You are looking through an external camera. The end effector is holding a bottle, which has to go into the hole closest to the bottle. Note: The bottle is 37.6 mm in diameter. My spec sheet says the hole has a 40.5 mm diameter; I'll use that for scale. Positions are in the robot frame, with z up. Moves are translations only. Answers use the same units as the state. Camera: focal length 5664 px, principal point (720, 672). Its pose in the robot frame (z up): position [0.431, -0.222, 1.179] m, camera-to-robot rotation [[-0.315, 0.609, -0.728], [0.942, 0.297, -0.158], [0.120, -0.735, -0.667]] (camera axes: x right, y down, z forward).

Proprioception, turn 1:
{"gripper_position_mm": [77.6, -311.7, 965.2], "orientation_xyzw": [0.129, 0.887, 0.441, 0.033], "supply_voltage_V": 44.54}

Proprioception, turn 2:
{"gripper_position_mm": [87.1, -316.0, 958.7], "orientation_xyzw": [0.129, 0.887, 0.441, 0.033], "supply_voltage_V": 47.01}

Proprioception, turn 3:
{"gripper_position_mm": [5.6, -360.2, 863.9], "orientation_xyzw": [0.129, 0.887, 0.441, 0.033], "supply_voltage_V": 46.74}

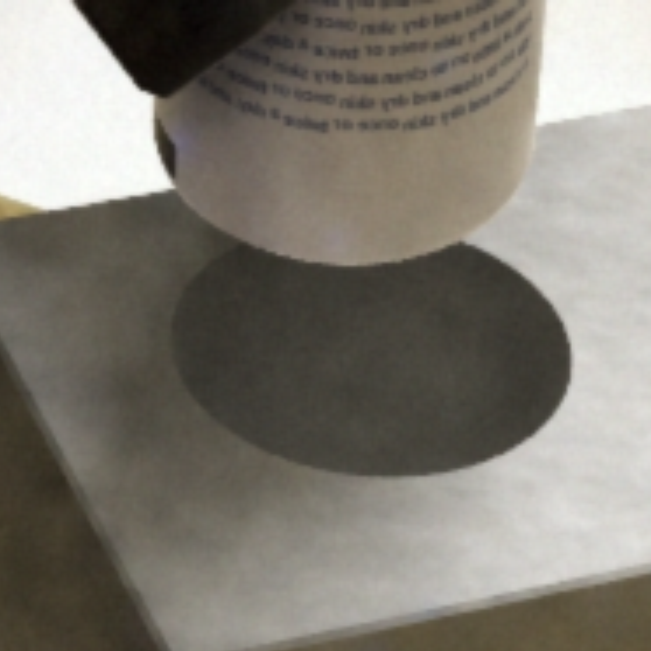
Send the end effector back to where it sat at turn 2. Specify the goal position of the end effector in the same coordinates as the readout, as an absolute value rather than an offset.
[87.1, -316.0, 958.7]
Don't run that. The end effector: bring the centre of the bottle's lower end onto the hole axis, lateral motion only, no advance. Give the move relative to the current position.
[2.6, 5.8, 0.0]
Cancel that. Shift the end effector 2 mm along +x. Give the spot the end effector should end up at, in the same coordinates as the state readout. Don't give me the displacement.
[7.6, -360.2, 863.9]
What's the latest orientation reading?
[0.129, 0.887, 0.441, 0.033]
